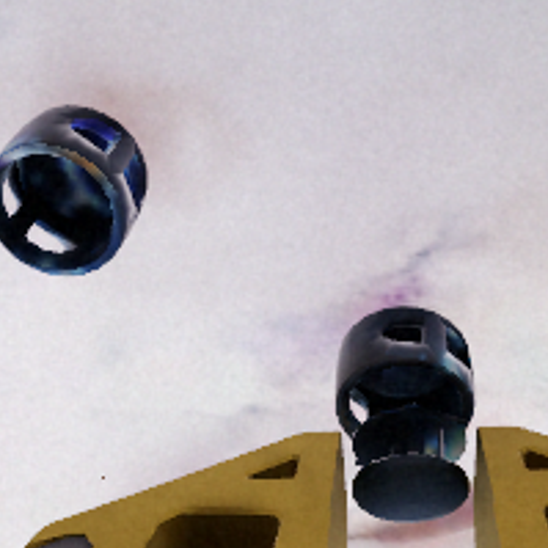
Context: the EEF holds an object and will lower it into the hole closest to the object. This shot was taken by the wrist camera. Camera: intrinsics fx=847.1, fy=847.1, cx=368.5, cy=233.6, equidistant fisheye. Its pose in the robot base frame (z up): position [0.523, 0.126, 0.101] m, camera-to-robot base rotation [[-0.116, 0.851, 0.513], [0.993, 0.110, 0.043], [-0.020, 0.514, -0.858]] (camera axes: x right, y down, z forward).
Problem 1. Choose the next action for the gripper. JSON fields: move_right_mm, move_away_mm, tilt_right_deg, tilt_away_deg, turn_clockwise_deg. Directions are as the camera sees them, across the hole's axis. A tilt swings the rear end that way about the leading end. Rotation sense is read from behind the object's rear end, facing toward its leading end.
{"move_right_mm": -0.4, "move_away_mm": -2.6, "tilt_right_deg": 0, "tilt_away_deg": -12, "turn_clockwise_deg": 0}

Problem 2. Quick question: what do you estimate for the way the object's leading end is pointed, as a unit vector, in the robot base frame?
[-0.20, -0.04, -0.98]

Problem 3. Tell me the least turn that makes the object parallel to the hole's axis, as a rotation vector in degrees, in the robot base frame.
[2, -11, 0]
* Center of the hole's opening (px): (405, 412)
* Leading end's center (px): (409, 439)
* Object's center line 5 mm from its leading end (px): (410, 476)
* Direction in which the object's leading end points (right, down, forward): [0.01, -0.67, 0.74]
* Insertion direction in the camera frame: [0.02, -0.51, 0.86]
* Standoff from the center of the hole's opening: 1.9 mm
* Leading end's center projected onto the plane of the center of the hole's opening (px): (409, 428)
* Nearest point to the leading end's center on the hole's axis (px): (405, 423)
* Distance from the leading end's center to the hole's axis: 2.6 mm
